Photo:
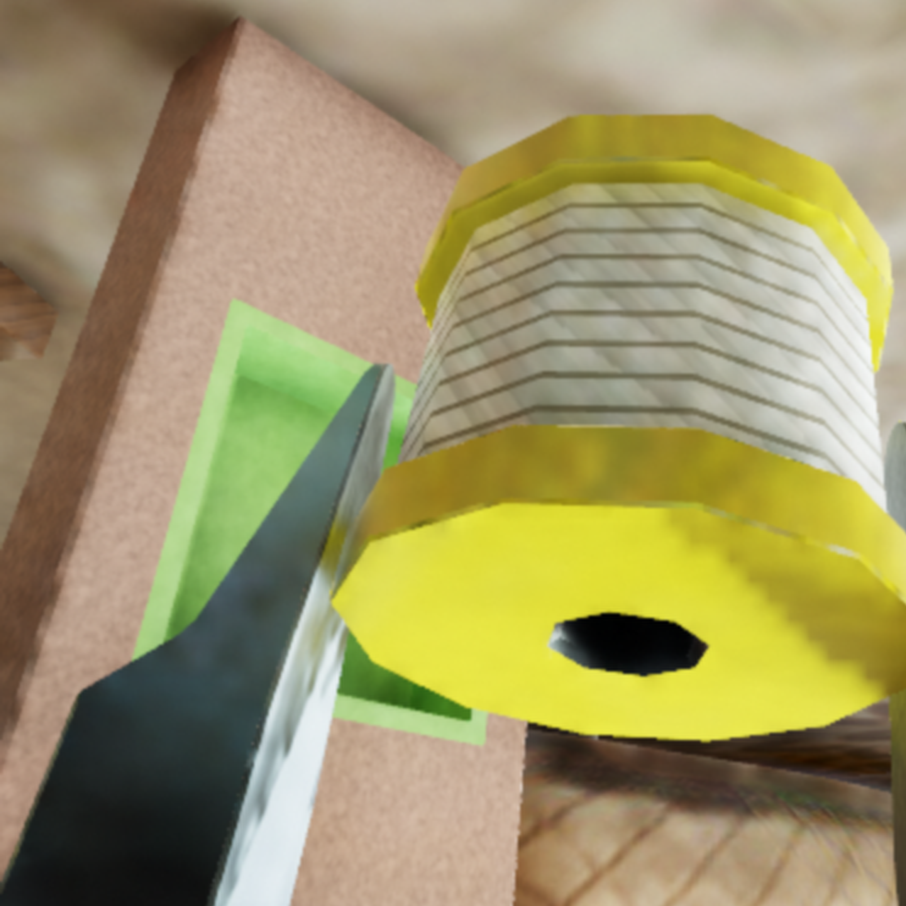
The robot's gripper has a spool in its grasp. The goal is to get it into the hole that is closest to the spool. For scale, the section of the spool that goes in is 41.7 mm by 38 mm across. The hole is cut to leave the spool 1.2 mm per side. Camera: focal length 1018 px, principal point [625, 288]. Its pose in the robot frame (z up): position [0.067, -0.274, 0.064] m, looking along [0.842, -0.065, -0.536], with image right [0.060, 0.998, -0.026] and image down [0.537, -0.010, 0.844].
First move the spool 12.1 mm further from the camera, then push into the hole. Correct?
Not yet. Swing the spool's back end 6° nearer to the camera, pivoting on its leading end. Twist it 8° anticlockwise, as seen from its back end. Then make that move, and slide it straight in.

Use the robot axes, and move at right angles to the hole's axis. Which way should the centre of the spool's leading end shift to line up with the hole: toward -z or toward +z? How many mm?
-z, 6.1 mm

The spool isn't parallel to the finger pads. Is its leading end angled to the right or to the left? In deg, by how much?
left, 50°

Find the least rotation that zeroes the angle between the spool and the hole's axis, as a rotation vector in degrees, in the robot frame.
[2, 1, 5]

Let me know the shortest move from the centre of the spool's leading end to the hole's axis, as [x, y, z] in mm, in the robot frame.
[8.4, 6.2, -6.1]

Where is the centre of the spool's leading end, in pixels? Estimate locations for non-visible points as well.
[457, 498]

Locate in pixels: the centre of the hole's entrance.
[361, 527]

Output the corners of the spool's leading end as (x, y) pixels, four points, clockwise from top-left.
[435, 308], [534, 389], [481, 716], [347, 651]

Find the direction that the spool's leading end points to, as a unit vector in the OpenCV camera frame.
[-0.82, 0.32, 0.47]

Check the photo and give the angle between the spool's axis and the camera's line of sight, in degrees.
49°

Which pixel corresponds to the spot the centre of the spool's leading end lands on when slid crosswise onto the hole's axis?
[532, 473]

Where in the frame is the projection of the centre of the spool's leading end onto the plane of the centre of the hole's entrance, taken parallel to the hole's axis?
[282, 553]

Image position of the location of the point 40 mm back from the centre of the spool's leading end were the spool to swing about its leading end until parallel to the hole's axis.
[790, 392]
